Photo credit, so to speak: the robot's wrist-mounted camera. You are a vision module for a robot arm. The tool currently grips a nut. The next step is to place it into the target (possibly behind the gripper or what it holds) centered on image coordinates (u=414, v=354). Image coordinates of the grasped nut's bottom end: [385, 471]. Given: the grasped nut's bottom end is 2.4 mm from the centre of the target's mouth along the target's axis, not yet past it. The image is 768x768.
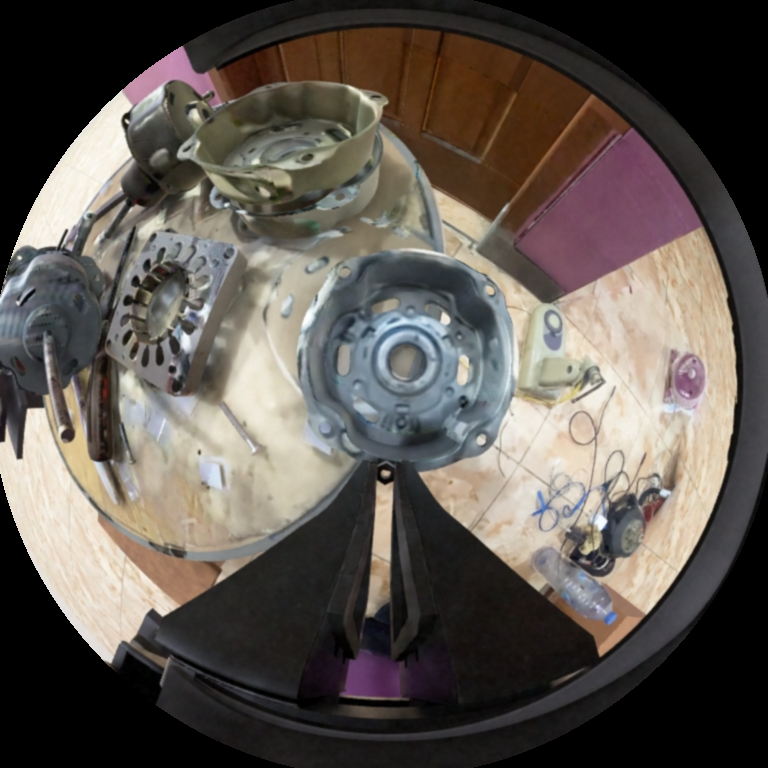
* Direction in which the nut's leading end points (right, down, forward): [0.02, 0.03, 1.00]
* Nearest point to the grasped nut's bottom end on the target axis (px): [415, 353]
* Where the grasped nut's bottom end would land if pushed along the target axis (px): [385, 469]
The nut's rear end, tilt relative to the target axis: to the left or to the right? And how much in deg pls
Unclear from this view: somewhere between 14.0 deg left and 14.0 deg right. A closer look or another angle would help.
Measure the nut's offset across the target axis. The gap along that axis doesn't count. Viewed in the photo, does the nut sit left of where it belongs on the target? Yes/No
Yes
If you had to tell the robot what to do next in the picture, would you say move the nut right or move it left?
I'd say move it right.
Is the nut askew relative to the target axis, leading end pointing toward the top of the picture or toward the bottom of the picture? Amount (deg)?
Can't tell exactly from this view: somewhere between 12.0 deg up and 16.0 deg down. A closer look or another angle would help.
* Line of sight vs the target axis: 11.9 deg
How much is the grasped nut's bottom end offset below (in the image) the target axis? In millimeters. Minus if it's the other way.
+43
